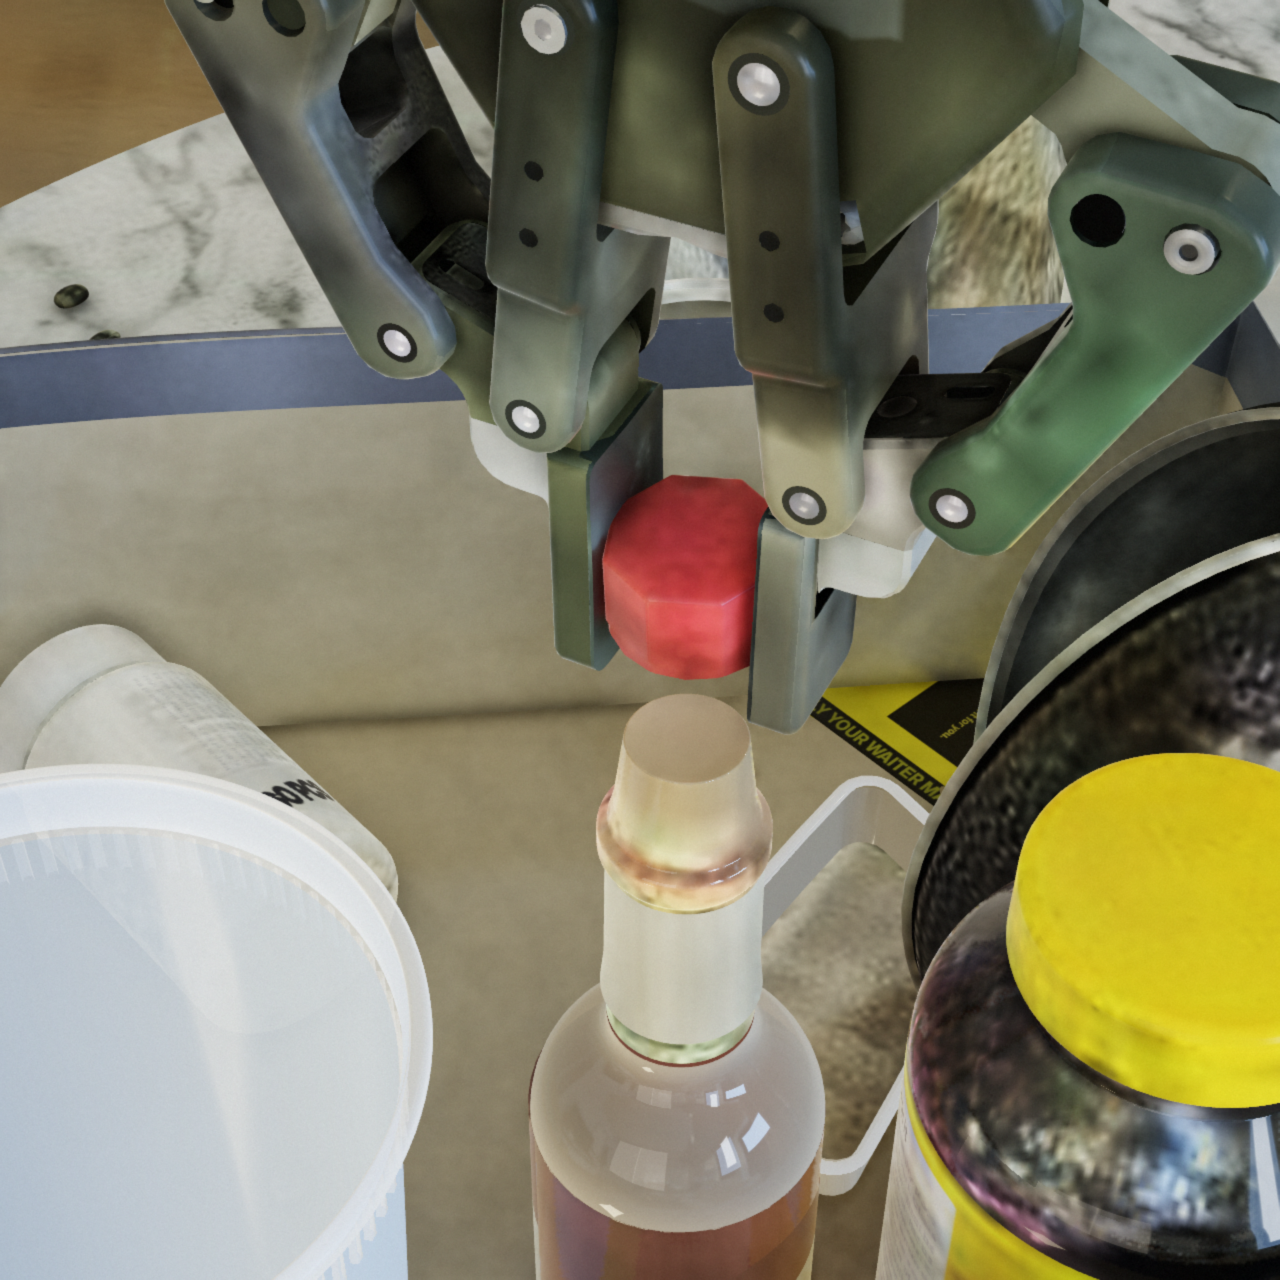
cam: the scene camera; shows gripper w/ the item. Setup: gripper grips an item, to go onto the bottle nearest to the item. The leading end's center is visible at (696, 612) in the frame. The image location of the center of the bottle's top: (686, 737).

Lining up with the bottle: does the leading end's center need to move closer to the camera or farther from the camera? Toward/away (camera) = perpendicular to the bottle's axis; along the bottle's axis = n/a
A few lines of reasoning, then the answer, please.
Leading end at (696, 612), bottle at (686, 737)
Gap along the axis ≈ 22.7 mm
Pushed straight on, it lands at (694, 729)
Its miss has a component of 7.8 px farther from the camera
Scale that way ≈ 5.02 px/mm
Offset = 7.8 / 5.02 = 1.6 mm
So: Closer

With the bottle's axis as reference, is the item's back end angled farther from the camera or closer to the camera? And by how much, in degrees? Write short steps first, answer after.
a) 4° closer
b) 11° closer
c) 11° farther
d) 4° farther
If it were straight, the item would be seen about 47° from end-on
It's seen about 43° from end-on
Its back end leans 47 - 43 = 4° closer to the camera, so its leading end points farther from the camera
So: a

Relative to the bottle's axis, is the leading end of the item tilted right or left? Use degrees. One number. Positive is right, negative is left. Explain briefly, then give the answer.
Leading end at (696, 612)
10 mm back along its center line: (696, 560)
If it were straight, that would be at (698, 556)
The difference has a component of 2.1 px left
At about 7.53 px/mm, that's 2.1 / 7.53 = 0.3 mm
Its back end leans asin(0.3 / 10) = 2° that way, so its leading end points right
So: +2

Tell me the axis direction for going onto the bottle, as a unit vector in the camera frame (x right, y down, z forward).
[0.00, 0.73, 0.68]

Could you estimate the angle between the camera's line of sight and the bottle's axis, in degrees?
44°

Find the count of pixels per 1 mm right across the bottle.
7.0

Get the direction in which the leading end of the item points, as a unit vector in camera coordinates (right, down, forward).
[0.03, 0.67, 0.74]
